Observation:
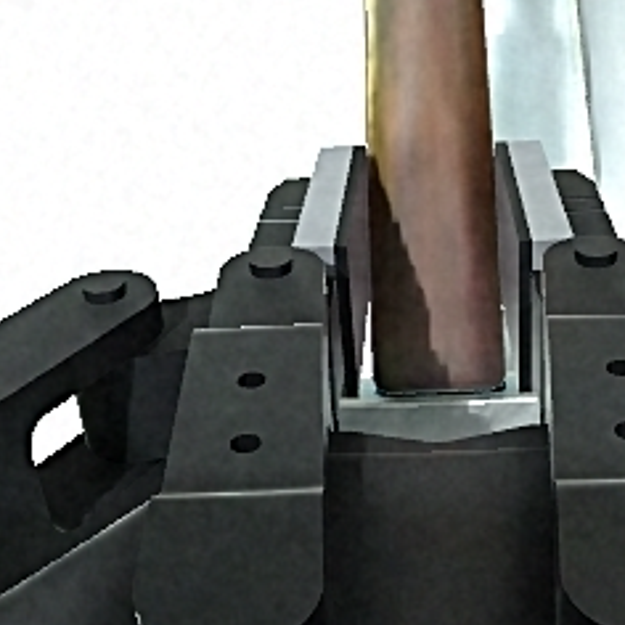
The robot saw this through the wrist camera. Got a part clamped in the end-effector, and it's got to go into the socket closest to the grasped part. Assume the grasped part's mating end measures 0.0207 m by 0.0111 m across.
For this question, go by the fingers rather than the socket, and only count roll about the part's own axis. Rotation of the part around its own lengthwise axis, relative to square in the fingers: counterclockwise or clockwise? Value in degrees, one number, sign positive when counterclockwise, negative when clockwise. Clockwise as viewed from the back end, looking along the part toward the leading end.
-0.7

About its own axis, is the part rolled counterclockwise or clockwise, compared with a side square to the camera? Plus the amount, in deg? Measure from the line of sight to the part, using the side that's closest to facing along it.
1.0° clockwise

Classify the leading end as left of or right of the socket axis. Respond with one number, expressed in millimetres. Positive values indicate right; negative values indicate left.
-0.1

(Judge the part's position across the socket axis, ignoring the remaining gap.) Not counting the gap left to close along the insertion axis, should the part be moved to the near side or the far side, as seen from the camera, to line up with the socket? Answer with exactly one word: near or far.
far
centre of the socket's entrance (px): (440, 387)
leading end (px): (440, 388)
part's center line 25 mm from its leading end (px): (433, 231)
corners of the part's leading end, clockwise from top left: (378, 383), (501, 378), (505, 392), (374, 397)
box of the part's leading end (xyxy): [374, 378, 505, 397]
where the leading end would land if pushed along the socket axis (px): (440, 396)
